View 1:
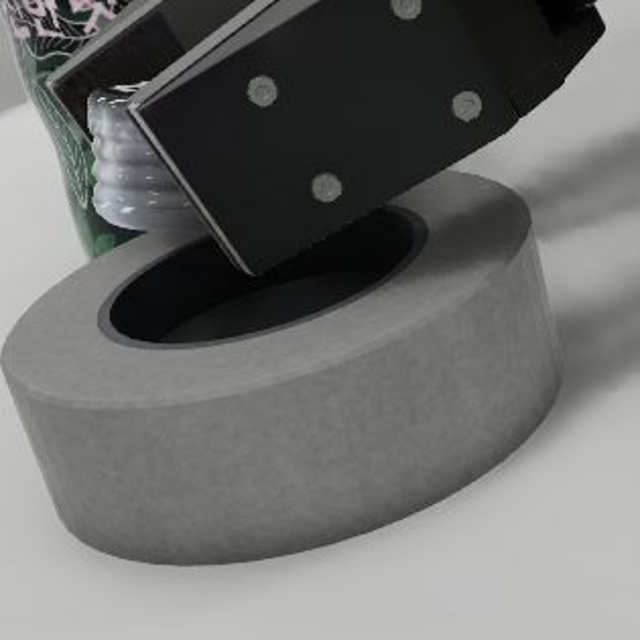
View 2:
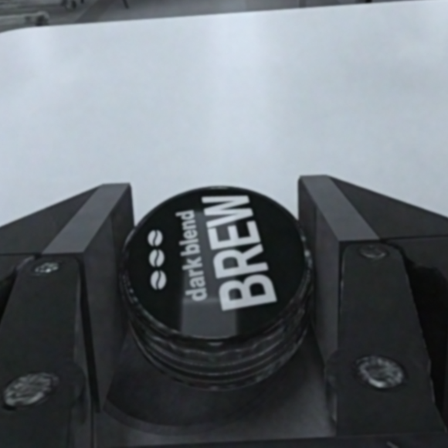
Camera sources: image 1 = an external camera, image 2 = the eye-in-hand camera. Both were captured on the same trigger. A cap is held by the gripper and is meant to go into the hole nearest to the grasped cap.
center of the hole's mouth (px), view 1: [261, 270]
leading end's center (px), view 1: [230, 205]
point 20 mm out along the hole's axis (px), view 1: [221, 136]
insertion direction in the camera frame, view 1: [0.25, 0.89, 0.38]
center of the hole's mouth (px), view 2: [189, 327]
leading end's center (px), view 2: [219, 301]
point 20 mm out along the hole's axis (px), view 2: [178, 260]
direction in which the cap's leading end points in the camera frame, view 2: [0.03, 0.74, 0.67]
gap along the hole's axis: 8.2 mm
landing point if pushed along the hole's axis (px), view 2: [222, 327]
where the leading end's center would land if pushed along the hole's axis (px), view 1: [246, 257]
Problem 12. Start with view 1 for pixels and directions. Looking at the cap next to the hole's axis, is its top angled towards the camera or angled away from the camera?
away
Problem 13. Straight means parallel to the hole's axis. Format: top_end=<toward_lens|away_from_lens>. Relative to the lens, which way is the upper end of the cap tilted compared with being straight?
top_end=away_from_lens
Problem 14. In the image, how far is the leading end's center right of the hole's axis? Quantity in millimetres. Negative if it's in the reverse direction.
-1.6
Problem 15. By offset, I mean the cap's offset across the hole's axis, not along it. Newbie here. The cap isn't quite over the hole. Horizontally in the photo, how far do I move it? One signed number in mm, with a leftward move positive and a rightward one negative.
-1.6 mm
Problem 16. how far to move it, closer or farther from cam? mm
closer, 7.3 mm
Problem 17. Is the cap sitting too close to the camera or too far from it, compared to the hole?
Too far
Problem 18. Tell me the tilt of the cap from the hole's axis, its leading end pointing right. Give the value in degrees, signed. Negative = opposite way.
-11.6
